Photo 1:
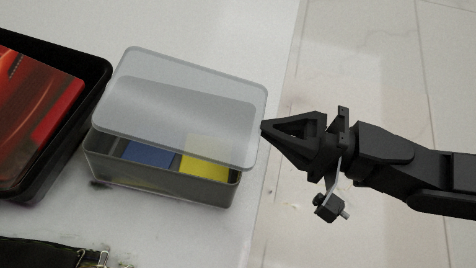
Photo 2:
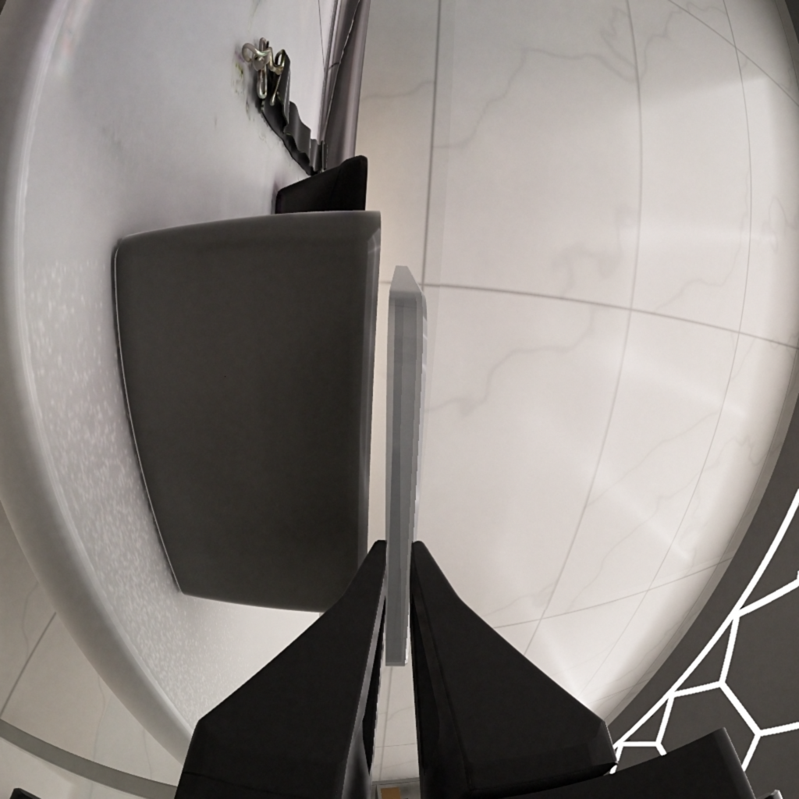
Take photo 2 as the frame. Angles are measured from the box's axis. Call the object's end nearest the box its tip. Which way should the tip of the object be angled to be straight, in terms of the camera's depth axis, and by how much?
Toward the camera, 8°

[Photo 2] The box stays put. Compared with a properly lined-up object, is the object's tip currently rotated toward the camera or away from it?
The tip is rotated 8° away from the camera.

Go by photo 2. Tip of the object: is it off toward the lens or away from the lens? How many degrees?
Away from the lens, 8°

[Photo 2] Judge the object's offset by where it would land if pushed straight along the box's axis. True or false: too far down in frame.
True

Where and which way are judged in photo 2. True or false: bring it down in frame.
False

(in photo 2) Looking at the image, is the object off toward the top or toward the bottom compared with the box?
It's off toward the bottom of the image.

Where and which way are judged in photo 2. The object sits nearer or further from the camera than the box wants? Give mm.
Nearer, 2.7 mm.

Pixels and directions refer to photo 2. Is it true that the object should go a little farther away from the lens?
Yes
